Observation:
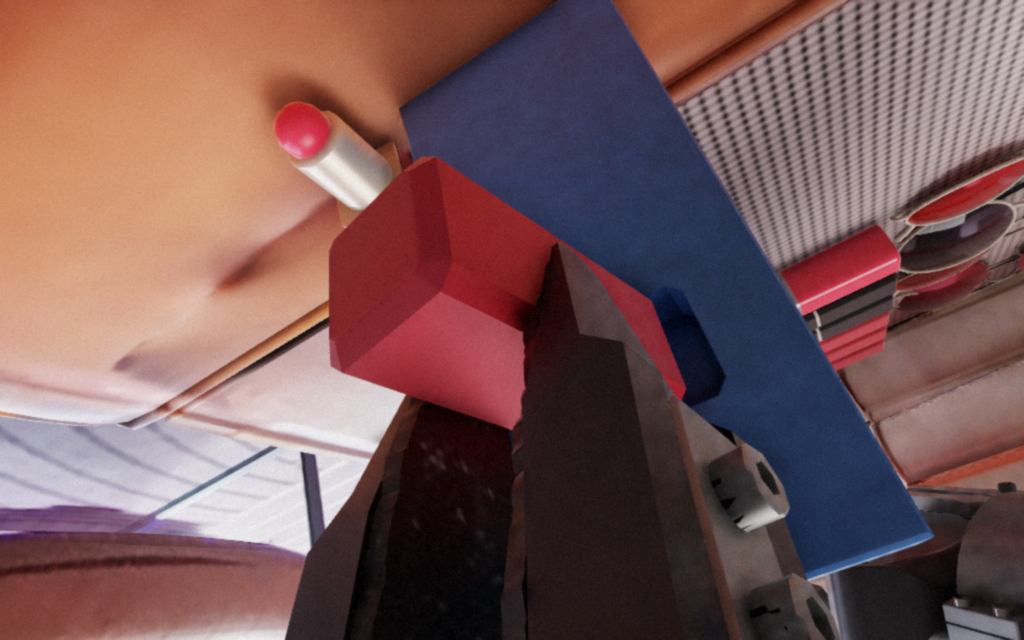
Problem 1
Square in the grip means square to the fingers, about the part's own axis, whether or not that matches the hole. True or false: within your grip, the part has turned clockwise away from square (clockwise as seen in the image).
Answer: True

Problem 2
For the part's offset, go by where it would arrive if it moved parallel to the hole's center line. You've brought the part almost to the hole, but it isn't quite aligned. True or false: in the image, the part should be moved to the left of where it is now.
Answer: False

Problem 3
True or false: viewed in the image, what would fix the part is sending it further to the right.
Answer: True

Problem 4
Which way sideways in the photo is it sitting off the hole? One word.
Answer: left

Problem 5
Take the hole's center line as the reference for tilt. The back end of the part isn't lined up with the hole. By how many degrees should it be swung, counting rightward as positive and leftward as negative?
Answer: +17°

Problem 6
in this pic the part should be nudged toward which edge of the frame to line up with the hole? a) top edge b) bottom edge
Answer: a

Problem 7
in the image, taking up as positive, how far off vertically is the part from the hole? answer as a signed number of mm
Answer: -4.6 mm

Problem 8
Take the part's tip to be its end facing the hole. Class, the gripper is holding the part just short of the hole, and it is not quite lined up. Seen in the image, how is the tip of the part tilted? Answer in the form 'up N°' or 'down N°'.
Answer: down 4°
